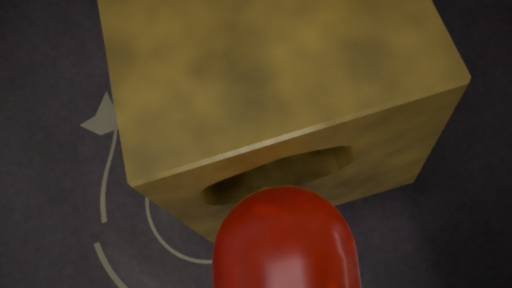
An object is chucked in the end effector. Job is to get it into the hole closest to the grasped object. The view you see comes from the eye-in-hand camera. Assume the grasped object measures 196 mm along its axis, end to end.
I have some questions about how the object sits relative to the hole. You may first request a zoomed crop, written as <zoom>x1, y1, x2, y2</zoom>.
<zoom>140, 8, 420, 288</zoom>
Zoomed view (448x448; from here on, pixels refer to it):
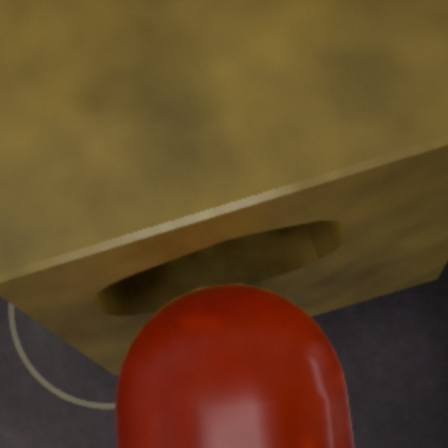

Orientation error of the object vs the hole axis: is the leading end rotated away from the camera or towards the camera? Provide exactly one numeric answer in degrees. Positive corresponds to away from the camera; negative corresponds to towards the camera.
-2

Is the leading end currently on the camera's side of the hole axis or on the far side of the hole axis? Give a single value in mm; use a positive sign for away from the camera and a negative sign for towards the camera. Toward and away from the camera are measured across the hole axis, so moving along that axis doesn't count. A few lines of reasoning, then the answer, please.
Leading end at (221,288), hole at (220,270)
Gap along the axis ≈ 1.4 mm
Pushed straight in, it lands at (217,273)
Its miss has a component of 1.4 px away from the camera
Scale that way ≈ 3.46 px/mm
Offset = 1.4 / 3.46 = 0.4 mm
So: 0.4

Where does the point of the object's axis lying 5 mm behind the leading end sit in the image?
(226,343)

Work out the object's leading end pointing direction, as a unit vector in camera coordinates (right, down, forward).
[-0.06, -0.94, 0.35]

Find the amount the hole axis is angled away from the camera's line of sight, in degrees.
72

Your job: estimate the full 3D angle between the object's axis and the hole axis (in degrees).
12
